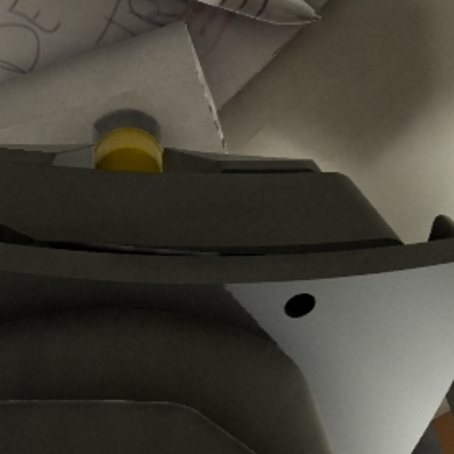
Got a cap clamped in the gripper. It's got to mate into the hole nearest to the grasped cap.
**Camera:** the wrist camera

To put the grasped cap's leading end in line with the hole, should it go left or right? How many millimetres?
Left, 0.3 mm

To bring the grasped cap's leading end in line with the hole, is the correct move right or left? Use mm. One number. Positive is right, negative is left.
-0.3

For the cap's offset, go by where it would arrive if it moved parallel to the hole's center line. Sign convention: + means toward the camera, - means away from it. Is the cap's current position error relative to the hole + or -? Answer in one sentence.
The error is -.

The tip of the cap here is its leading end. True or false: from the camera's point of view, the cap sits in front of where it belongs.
False

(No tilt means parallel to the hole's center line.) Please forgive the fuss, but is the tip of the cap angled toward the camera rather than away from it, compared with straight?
No
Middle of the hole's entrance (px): (125, 137)
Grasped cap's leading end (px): (127, 160)
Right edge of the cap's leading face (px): (162, 158)
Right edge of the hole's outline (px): (162, 135)
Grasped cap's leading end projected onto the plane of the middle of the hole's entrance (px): (127, 145)
